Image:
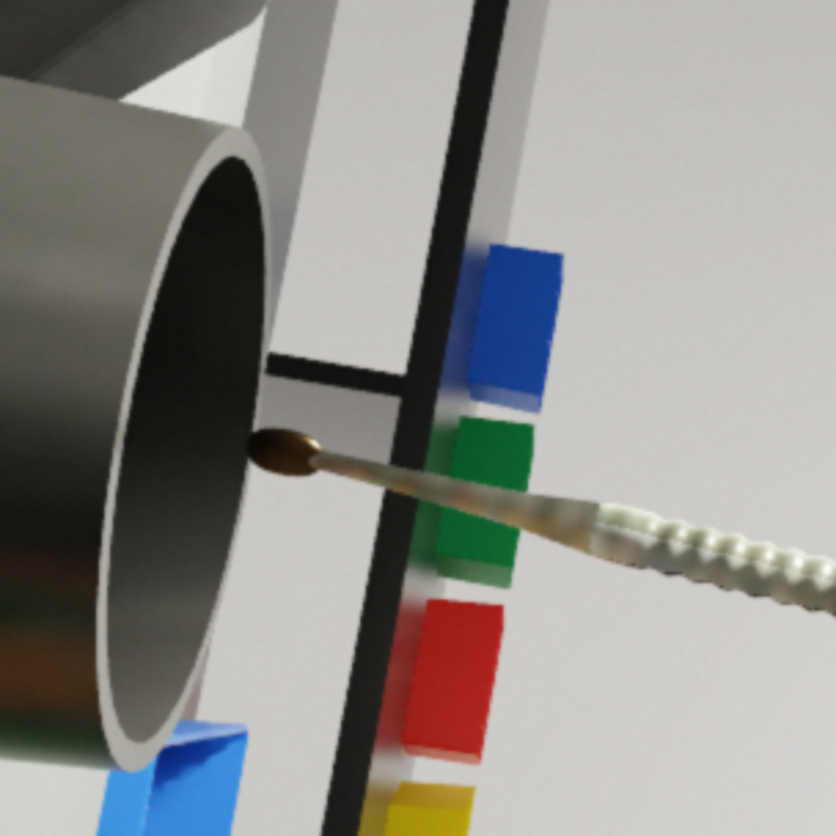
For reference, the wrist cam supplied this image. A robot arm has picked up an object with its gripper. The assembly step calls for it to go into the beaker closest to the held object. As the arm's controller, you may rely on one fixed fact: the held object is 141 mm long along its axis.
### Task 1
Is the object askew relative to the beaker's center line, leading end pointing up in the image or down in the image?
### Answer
up
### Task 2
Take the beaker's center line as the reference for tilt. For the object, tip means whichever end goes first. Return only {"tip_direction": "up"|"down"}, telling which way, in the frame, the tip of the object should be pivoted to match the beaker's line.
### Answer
{"tip_direction": "down"}
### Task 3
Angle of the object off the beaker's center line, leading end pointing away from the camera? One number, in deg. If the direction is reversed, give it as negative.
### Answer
10
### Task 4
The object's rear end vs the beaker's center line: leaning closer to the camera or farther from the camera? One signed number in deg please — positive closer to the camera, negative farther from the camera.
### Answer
10
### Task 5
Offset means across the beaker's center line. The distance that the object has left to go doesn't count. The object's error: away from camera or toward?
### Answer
Toward the camera.
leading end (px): (247, 443)
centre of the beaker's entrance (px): (194, 450)
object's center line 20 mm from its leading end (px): (535, 515)
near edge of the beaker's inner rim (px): (121, 439)
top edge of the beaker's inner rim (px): (243, 157)
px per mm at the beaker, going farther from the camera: 2.9
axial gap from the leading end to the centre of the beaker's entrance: 4 mm
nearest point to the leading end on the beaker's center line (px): (255, 459)
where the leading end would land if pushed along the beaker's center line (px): (185, 433)
